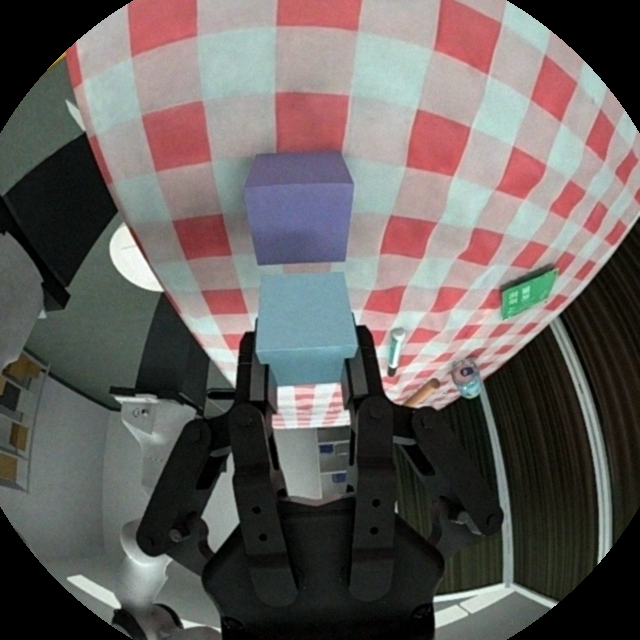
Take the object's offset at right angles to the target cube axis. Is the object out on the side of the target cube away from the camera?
Yes
